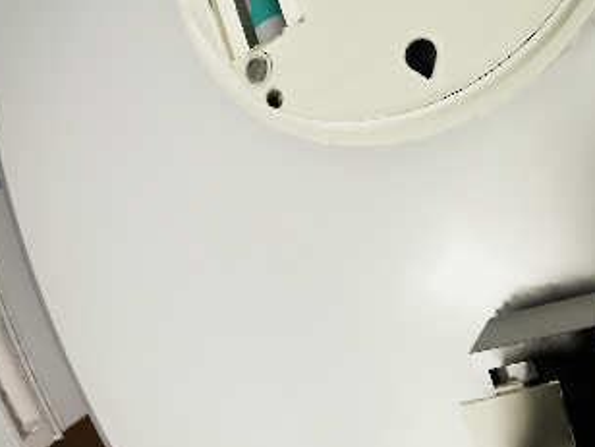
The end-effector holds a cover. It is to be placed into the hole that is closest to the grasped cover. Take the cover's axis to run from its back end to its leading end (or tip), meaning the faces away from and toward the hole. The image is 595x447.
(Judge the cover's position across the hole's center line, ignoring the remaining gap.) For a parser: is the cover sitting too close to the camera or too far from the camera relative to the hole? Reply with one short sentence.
It is too close to the camera.
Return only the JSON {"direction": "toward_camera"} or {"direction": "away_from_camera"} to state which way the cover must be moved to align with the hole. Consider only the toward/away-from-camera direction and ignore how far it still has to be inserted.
{"direction": "away_from_camera"}
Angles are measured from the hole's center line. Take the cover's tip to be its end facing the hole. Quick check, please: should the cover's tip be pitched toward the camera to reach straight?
Yes
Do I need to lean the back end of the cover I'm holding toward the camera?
No.
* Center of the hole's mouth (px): (514, 378)
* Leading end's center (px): (514, 385)
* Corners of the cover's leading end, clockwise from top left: (497, 383), (528, 376), (531, 387), (501, 394)
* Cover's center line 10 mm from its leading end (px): (510, 395)
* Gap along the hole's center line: 7 mm
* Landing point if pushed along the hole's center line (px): (518, 374)
